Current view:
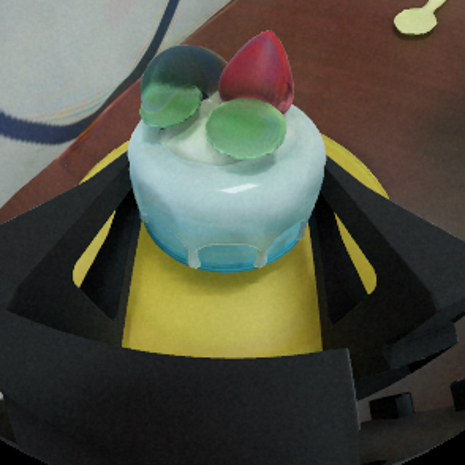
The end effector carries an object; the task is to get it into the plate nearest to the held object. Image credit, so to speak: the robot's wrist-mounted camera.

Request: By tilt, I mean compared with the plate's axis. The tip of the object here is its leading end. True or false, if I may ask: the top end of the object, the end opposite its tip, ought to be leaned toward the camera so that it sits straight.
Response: True
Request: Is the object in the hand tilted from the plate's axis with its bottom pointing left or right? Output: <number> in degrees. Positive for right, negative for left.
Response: -7
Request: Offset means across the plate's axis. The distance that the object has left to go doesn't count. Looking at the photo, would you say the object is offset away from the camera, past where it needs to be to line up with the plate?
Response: Yes
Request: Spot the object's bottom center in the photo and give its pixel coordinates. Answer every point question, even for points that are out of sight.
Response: (225, 200)
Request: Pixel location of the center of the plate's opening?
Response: (221, 246)
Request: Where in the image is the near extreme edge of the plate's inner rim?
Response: (258, 426)
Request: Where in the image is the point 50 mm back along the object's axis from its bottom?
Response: (228, 89)
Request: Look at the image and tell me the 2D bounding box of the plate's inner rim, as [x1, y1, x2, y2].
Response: [51, 116, 402, 428]
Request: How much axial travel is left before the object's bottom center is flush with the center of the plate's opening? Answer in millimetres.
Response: 8.2 mm
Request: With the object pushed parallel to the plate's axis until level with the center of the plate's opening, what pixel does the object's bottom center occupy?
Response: (227, 209)
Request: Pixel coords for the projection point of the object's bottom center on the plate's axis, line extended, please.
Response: (219, 239)
